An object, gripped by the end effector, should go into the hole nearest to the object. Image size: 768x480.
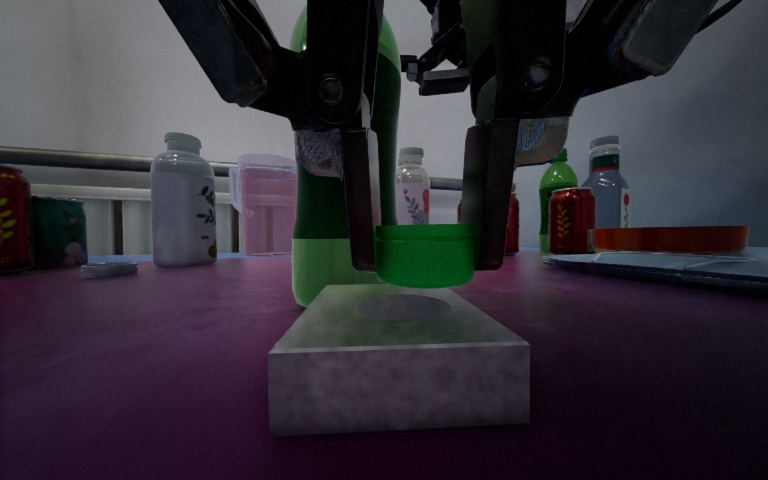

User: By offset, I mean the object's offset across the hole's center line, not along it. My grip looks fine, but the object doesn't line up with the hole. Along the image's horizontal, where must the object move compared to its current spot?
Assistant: To the left of it.
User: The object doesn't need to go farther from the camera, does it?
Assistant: Yes, it does.
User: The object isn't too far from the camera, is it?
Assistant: No, it isn't.
